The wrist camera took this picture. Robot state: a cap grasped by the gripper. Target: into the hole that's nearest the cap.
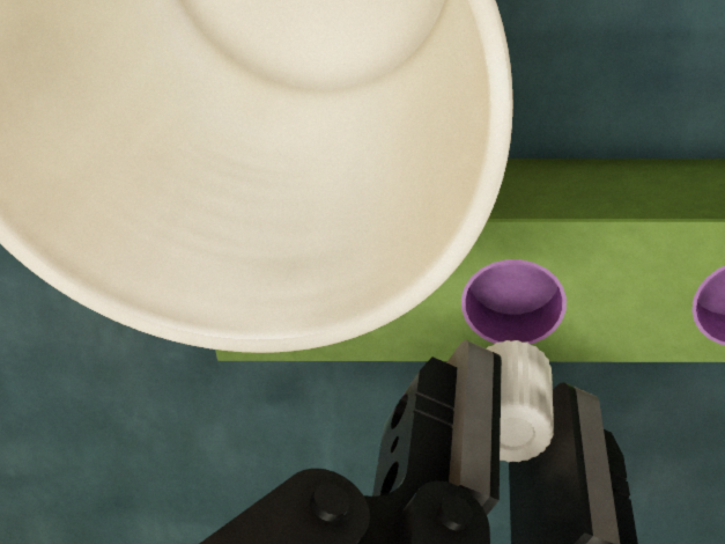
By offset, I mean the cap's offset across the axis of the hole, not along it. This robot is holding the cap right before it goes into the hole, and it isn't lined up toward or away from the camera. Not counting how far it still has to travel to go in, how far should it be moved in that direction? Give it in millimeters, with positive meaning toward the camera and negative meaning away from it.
+2 mm

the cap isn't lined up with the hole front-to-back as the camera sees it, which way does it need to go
forward, toward the camera
